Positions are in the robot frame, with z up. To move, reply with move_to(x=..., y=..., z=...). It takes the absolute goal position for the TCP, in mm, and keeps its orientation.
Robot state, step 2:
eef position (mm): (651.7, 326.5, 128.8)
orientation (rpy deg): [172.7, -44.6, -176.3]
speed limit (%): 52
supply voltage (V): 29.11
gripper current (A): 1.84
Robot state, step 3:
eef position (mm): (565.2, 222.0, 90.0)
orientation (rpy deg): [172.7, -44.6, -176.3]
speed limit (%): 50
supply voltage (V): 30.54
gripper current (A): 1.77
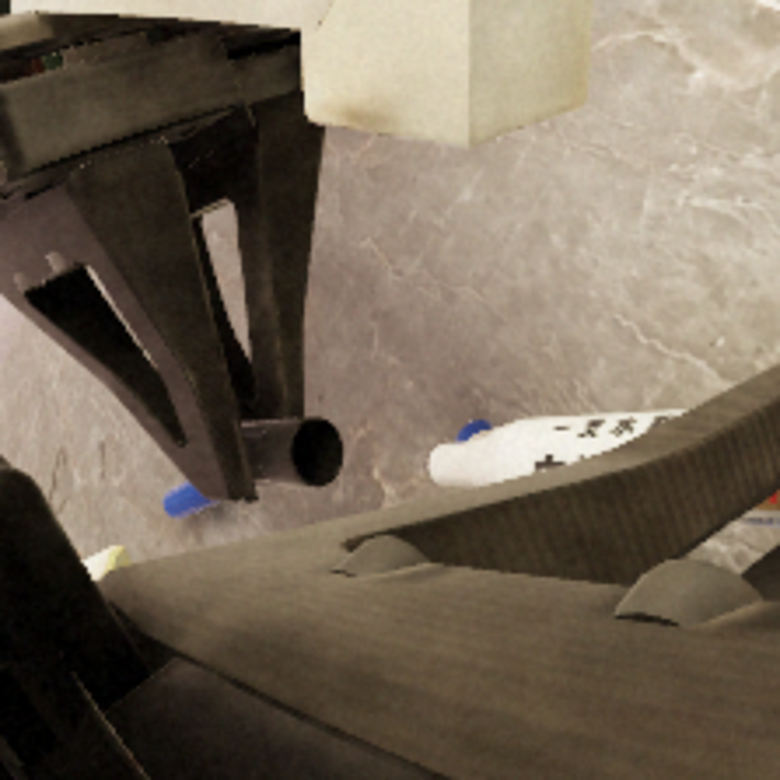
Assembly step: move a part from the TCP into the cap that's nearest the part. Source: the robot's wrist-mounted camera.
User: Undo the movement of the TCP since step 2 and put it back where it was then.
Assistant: move_to(x=651.7, y=326.5, z=128.8)
